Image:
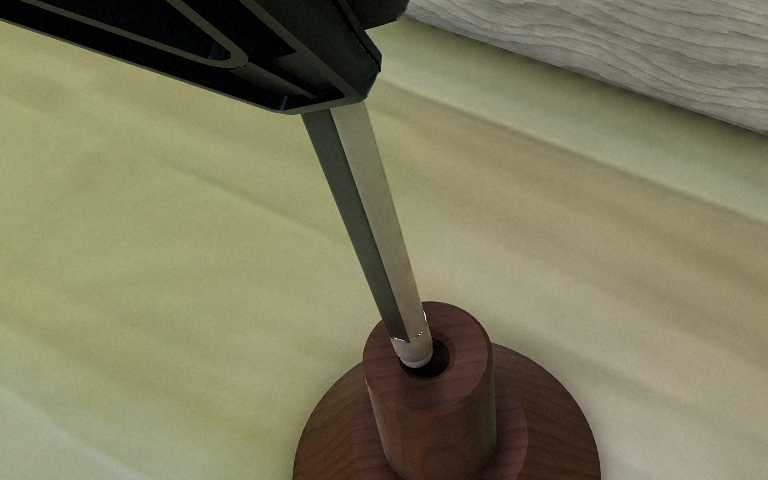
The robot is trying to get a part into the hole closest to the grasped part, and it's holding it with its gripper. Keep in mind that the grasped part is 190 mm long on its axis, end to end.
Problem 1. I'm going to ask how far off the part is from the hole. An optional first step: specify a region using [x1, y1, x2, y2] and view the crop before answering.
[300, 230, 500, 430]
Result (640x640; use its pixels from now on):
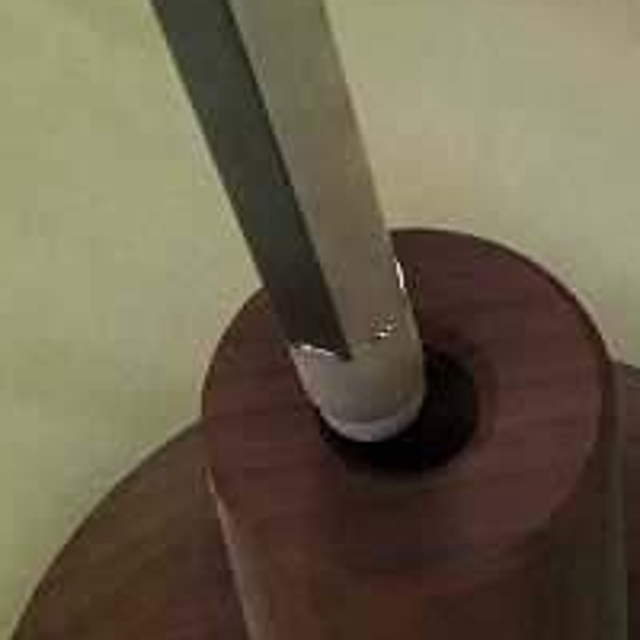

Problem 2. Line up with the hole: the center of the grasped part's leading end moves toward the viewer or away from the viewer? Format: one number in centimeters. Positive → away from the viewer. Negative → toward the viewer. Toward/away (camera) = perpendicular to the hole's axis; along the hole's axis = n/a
0.0

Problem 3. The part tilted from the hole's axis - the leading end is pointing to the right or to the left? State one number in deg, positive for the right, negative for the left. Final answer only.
2

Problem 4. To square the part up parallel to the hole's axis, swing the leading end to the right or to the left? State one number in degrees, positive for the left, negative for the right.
2

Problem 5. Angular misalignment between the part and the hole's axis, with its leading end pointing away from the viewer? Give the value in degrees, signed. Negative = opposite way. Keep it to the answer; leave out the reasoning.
13

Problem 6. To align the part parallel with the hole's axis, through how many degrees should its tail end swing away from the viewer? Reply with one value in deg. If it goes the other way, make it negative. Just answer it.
13

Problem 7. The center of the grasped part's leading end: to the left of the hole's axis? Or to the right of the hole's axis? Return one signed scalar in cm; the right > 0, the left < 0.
-0.2

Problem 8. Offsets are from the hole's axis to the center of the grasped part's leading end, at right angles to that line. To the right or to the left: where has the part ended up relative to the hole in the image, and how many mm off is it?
To the left, 2 mm

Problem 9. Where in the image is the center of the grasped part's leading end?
[372, 393]

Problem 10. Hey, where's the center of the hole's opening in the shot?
[406, 399]

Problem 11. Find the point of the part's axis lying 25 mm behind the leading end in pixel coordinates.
[330, 268]

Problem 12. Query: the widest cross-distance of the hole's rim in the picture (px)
166

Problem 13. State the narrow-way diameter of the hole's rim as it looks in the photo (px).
145

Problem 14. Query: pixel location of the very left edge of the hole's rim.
[323, 412]

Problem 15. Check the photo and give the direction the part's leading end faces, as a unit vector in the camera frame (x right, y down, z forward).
[0.12, 0.37, 0.92]

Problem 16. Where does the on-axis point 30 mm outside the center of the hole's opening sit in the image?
[366, 136]

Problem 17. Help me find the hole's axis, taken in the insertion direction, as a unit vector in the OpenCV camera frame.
[0.10, 0.57, 0.82]

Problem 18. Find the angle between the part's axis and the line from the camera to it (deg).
17

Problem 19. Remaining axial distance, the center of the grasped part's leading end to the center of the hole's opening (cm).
0.2 cm

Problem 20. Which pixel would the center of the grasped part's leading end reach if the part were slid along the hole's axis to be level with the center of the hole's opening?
[374, 406]
